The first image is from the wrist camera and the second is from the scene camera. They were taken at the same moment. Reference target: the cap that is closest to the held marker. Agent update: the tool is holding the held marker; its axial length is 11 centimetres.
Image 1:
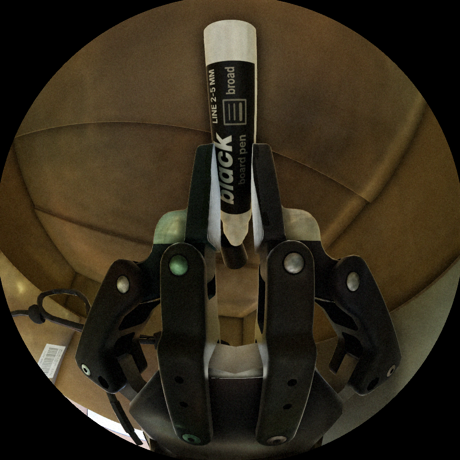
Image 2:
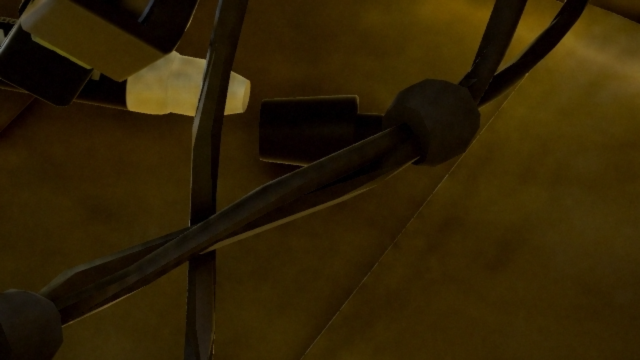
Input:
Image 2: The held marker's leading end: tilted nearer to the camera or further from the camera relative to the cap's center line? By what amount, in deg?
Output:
nearer, 6°
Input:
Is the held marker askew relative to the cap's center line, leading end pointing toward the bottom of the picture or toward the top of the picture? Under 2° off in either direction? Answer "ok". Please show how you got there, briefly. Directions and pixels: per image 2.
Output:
Leading end at (246, 96)
20 mm back along its center line: (168, 82)
If it were straight, that would be at (166, 93)
The difference has a component of 11.0 px toward the top of the picture
At about 4.01 px/mm, that's 11.0 / 4.01 = 2.7 mm
Its tail end leans asin(2.7 / 20) = 8° that way, so its leading end points toward the bottom of the picture
So: down
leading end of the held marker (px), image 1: (235, 241)
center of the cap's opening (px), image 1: (229, 239)
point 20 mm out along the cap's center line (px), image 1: (222, 216)
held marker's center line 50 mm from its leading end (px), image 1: (234, 164)
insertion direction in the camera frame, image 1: [0.21, 0.71, 0.67]
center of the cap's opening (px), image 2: (262, 129)
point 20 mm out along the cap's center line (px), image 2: (182, 126)
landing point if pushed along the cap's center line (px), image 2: (263, 96)
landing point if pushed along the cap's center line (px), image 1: (237, 245)
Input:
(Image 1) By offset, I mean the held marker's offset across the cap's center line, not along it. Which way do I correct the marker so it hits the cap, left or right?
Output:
left
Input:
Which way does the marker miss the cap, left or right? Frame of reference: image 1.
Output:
right
